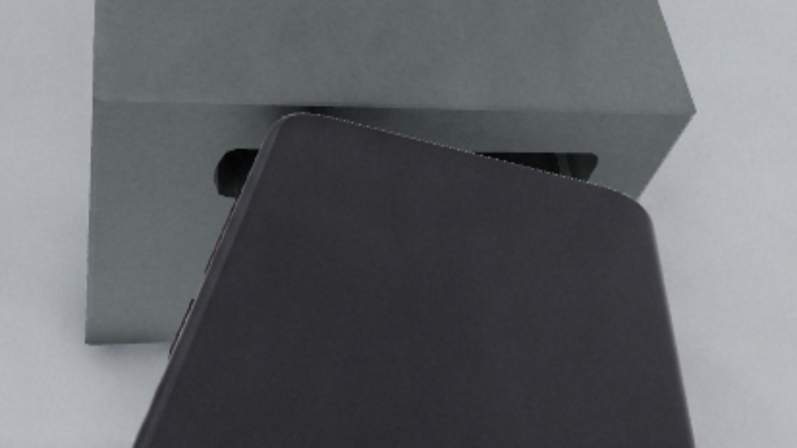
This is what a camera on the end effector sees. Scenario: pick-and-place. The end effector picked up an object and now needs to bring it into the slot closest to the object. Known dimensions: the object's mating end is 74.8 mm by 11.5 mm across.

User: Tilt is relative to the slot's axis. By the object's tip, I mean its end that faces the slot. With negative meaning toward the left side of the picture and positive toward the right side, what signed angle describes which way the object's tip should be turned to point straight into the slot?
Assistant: -9°
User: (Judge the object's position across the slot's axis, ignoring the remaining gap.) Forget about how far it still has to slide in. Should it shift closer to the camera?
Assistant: No
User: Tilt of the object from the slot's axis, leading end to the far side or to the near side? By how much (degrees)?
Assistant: Far side, 29°
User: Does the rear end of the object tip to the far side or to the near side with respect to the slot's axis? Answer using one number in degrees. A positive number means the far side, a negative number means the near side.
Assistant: -29
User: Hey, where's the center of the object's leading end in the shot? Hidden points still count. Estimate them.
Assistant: (460, 171)
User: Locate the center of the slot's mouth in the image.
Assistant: (412, 175)
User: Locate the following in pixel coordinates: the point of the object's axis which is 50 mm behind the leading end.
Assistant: (446, 327)
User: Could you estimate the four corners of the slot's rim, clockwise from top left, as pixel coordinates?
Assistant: (218, 148), (603, 153), (577, 197), (210, 198)
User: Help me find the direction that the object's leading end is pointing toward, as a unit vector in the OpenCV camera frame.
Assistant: [0.02, -0.43, 0.90]
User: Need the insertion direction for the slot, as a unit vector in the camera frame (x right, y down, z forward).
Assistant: [-0.18, -0.79, 0.59]
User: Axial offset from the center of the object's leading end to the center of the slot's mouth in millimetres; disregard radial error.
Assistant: 11 mm
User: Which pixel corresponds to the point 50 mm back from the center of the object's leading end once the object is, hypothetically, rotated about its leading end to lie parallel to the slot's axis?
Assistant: (508, 416)
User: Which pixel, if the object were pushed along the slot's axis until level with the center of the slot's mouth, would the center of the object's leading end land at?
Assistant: (451, 125)
